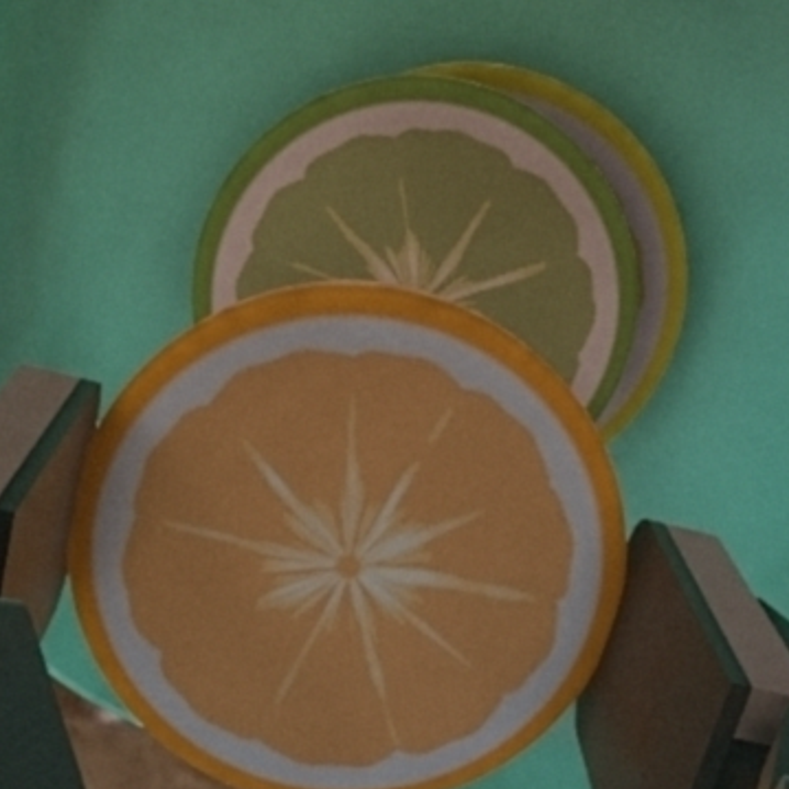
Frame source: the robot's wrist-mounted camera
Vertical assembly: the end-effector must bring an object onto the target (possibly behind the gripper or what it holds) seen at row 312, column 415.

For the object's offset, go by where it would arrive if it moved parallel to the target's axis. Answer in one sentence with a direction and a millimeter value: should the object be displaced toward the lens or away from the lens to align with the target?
It should be displaced 11 mm toward the lens.

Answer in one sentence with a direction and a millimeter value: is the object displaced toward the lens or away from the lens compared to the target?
It is displaced 11 mm away from the lens.

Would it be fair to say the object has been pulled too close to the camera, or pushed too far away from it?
pushed

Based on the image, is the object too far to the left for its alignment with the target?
Yes

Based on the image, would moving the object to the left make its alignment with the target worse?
Yes

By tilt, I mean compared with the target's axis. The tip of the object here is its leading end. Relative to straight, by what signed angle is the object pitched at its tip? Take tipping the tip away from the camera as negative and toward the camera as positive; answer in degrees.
-5°

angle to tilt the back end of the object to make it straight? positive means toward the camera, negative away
-5°

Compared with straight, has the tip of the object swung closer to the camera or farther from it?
farther
